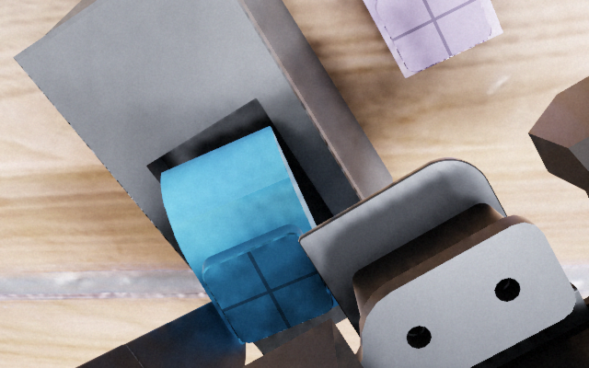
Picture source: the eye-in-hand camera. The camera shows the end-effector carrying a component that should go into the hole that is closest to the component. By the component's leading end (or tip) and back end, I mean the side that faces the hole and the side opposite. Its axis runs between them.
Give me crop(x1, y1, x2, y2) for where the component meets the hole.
crop(30, 8, 390, 368)
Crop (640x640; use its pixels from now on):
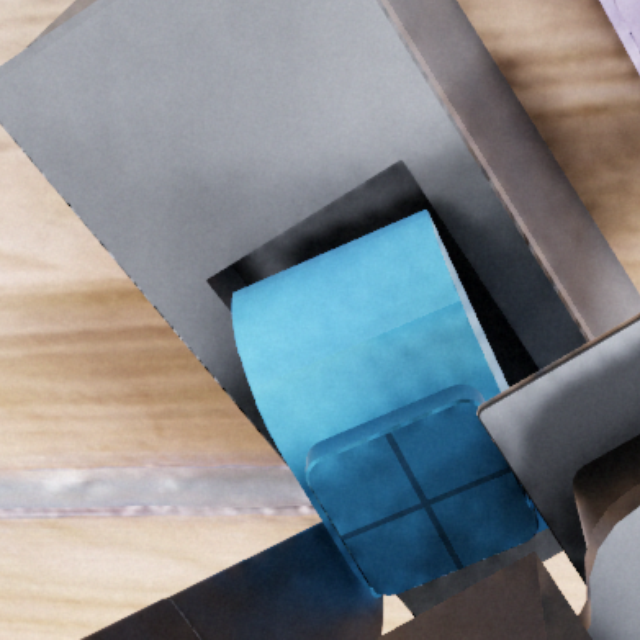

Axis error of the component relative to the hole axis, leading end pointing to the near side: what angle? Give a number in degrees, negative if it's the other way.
1

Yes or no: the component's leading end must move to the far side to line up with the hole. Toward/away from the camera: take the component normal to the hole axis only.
No

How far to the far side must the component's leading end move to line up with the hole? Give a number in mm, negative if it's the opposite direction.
-3.0

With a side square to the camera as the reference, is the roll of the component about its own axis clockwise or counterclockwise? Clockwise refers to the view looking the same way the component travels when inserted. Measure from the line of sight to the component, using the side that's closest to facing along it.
Counterclockwise

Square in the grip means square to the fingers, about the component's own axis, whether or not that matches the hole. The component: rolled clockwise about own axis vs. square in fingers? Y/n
Yes

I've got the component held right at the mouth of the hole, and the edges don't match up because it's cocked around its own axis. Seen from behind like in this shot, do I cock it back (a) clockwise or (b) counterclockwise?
b

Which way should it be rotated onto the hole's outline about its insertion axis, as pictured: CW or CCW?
CCW

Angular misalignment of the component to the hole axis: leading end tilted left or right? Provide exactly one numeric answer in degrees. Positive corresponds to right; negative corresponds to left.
0
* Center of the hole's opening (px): (394, 347)
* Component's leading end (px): (394, 377)
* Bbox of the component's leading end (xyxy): [232, 208, 539, 524]
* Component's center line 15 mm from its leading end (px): (399, 427)
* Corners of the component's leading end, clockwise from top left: (232, 292), (426, 208), (539, 453), (367, 524)
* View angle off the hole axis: 27°
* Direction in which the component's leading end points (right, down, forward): [-0.12, -0.42, 0.90]
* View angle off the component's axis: 29°
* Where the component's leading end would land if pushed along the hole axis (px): (393, 364)
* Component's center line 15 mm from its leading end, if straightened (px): (398, 426)
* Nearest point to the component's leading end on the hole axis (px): (395, 360)
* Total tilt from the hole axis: 1°
